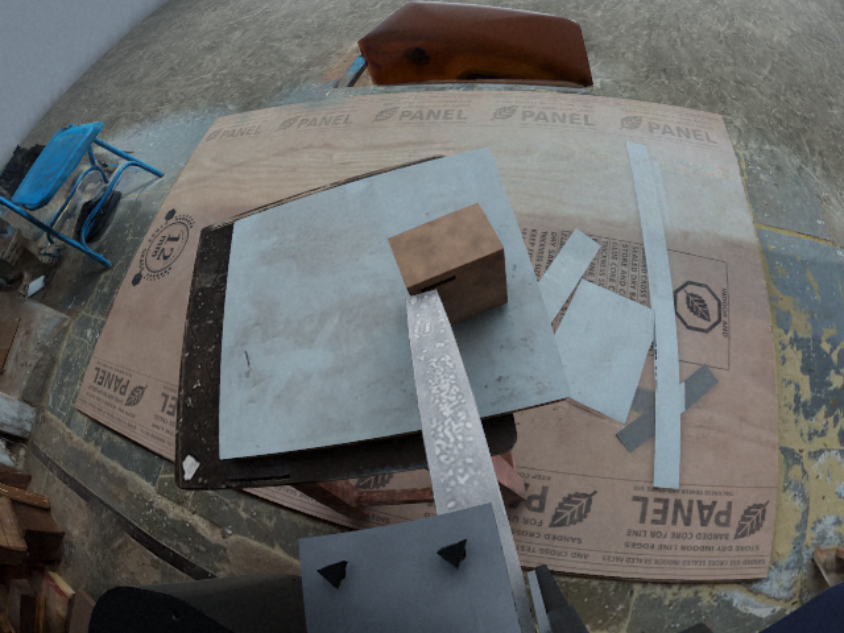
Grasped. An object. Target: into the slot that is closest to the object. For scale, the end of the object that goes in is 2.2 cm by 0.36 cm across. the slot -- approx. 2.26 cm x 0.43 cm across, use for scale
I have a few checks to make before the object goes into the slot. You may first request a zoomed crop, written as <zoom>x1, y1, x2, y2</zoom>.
<zoom>310, 250, 490, 430</zoom>
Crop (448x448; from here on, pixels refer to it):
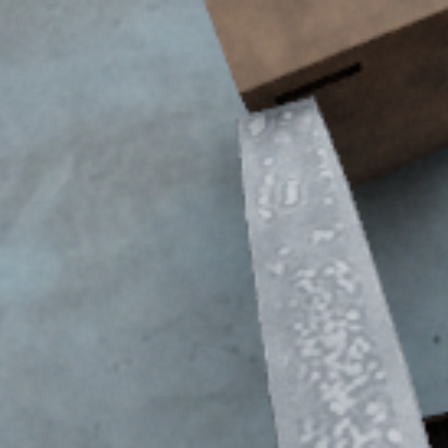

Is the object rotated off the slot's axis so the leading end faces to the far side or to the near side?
Far side

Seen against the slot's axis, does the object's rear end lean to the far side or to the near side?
Near side

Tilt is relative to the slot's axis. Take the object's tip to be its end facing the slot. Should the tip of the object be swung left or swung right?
It should be swung left.

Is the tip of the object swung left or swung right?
It's swung right.

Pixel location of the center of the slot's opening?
(318, 84)

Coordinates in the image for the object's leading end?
(276, 111)

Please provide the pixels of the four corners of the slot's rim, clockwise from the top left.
(272, 97), (360, 61), (362, 70), (276, 106)

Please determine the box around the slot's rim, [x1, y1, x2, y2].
[272, 61, 362, 106]

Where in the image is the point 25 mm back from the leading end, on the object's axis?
(294, 186)

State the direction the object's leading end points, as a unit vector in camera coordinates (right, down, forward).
[-0.16, -0.69, 0.70]

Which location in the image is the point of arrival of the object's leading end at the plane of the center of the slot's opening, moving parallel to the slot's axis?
(272, 100)
